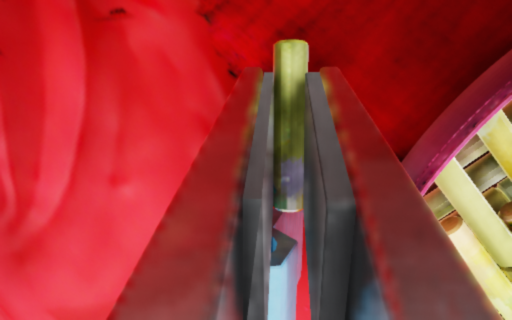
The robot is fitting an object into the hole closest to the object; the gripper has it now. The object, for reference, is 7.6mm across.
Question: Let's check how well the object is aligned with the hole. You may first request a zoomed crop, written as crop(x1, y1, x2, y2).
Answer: crop(150, 60, 370, 280)
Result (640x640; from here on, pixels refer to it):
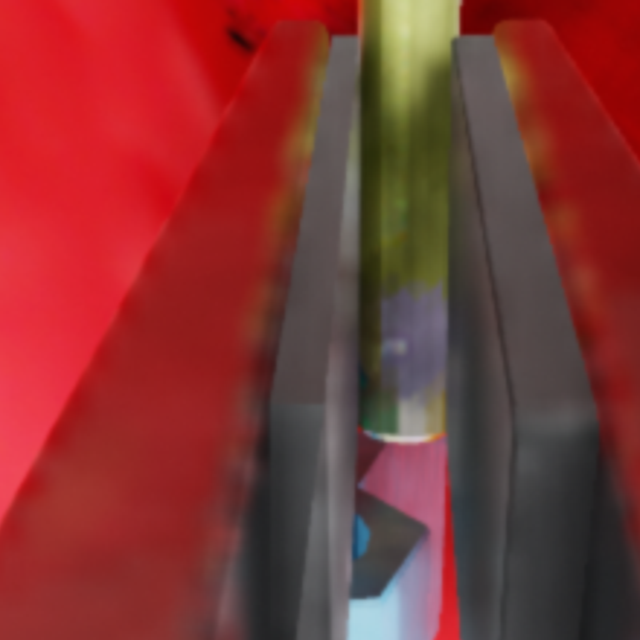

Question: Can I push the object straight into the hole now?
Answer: No. Tilt the object's back end 9.3° toward the viewer, pivoting on its leading end. Shift the object 9.2 mm to the left and 6.6 mm toward the viewer. Then push it straight in.

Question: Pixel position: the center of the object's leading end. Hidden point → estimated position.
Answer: [405, 433]

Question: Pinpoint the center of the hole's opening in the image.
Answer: [283, 534]

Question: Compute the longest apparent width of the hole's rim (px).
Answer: 172

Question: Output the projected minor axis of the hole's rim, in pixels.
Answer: 84

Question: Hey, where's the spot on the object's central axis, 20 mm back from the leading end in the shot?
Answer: [407, 176]

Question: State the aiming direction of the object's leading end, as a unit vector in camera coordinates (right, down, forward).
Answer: [0.00, 0.99, 0.13]

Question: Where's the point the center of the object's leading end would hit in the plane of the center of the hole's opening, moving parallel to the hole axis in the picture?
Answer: [403, 496]

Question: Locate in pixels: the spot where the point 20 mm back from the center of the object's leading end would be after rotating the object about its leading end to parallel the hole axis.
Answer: [411, 181]
